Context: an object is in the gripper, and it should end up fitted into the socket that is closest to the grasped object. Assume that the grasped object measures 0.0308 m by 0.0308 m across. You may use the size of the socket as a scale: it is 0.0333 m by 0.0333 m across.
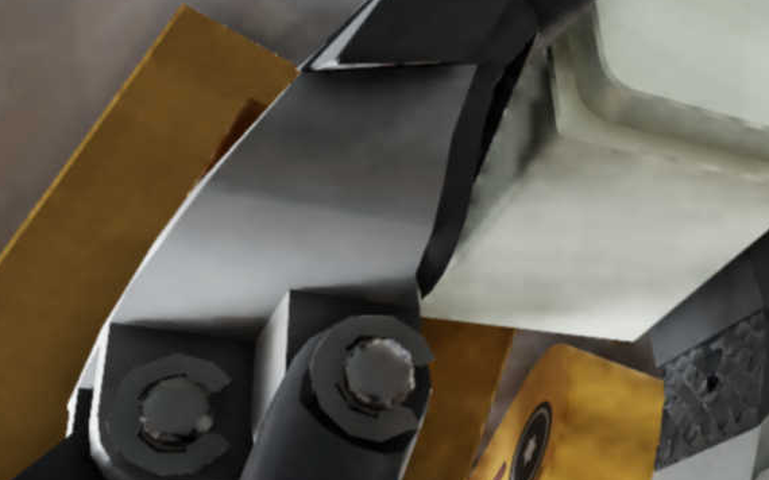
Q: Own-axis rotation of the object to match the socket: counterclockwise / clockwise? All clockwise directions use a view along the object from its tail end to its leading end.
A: clockwise

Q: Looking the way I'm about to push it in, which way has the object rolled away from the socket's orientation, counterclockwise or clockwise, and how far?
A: Counterclockwise, 20°.

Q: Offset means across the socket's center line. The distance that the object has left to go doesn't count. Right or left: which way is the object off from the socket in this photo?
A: It's off to the right.

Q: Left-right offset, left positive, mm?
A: -20.4 mm

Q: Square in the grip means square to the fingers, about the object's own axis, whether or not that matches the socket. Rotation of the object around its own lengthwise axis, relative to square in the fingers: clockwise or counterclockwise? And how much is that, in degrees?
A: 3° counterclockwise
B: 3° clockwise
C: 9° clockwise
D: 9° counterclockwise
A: D

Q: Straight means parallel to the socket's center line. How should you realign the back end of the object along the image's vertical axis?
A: Tilt it down

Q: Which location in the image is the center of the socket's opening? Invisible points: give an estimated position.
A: (310, 251)

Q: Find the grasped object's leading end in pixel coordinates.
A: (516, 221)

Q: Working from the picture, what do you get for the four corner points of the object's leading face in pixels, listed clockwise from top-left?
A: (398, 100), (602, 148), (635, 343), (405, 316)

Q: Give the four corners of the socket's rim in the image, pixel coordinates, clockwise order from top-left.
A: (247, 95), (462, 210), (378, 419), (119, 304)

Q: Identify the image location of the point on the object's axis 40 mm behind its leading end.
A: (690, 24)

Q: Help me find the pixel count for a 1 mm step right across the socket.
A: 7.8

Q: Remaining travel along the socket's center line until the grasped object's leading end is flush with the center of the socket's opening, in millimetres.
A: 18.6 mm

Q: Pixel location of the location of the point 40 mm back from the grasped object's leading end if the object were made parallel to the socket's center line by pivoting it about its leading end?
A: (696, 66)

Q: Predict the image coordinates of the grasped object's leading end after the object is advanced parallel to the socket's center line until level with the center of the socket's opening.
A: (456, 272)

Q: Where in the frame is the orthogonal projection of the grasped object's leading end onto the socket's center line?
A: (359, 193)
